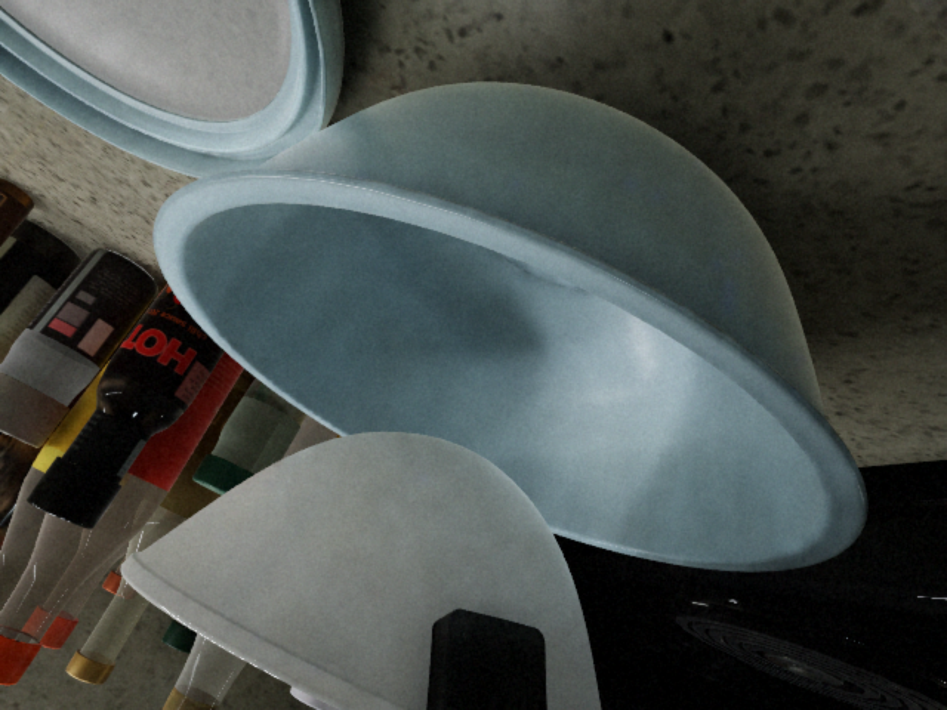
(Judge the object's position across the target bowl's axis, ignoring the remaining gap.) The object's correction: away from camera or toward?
Toward the camera.
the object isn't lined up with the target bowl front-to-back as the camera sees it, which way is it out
back, away from the camera
